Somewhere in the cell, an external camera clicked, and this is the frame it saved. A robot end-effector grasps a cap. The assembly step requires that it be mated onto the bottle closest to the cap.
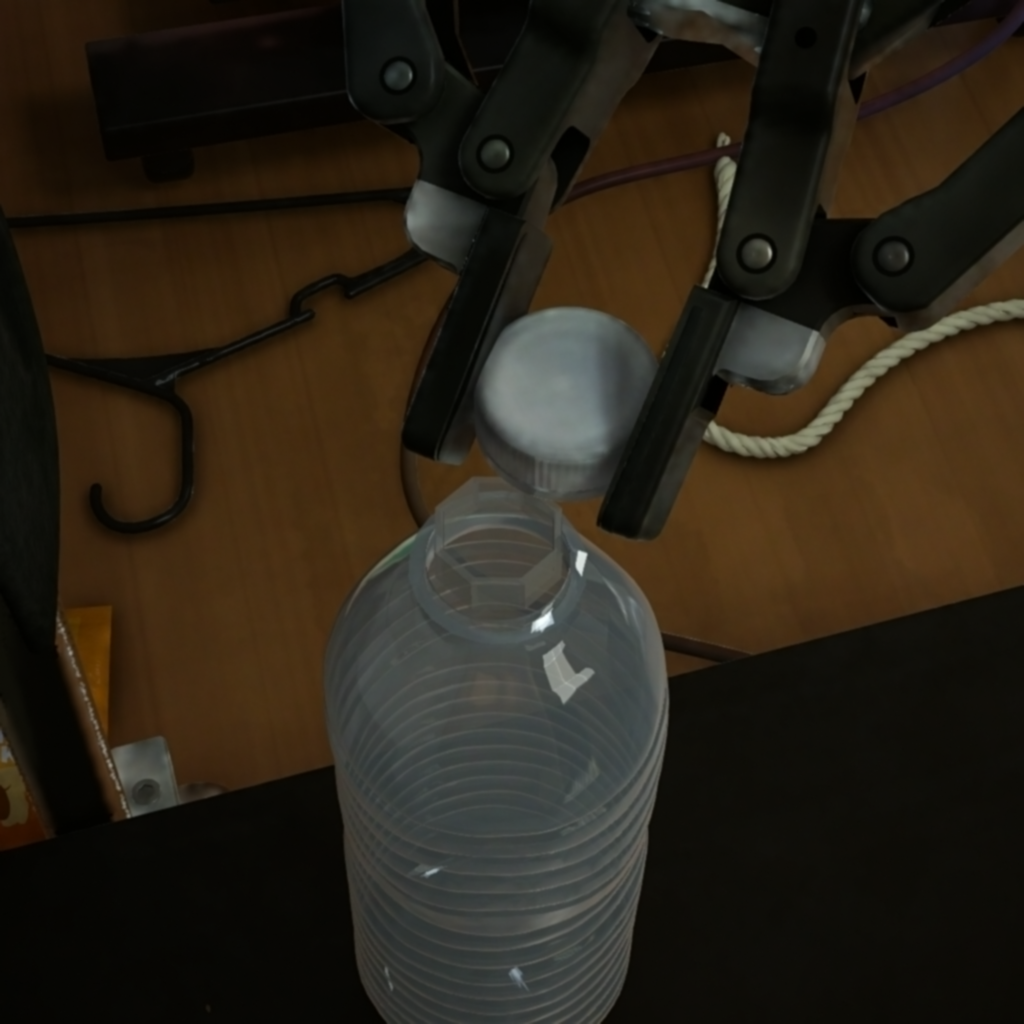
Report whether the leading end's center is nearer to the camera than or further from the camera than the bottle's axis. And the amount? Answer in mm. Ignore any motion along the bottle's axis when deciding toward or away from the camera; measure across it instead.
2.5 mm nearer

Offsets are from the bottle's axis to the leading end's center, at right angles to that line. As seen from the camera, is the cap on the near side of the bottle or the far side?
near

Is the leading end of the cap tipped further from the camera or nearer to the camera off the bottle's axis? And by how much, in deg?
3° further

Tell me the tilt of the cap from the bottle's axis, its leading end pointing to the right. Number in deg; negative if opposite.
1

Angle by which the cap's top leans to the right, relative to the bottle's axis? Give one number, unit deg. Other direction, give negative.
-1

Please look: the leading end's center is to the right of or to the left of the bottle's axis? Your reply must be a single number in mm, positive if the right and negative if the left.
10.5

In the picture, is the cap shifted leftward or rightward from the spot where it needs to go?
It's shifted rightward.

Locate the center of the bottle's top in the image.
[499, 529]

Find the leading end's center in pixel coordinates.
[567, 422]

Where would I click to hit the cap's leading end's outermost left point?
[475, 420]

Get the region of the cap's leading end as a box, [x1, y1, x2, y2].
[475, 346, 659, 502]

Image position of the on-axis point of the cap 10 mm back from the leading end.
[568, 387]

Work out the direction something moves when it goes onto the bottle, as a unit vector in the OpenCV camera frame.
[-0.01, 0.54, 0.84]

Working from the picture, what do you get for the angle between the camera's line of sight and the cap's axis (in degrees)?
32

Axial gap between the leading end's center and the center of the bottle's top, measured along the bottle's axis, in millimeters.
35.5 mm

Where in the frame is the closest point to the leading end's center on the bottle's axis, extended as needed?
[500, 407]

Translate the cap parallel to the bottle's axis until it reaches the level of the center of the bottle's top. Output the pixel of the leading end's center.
[560, 544]
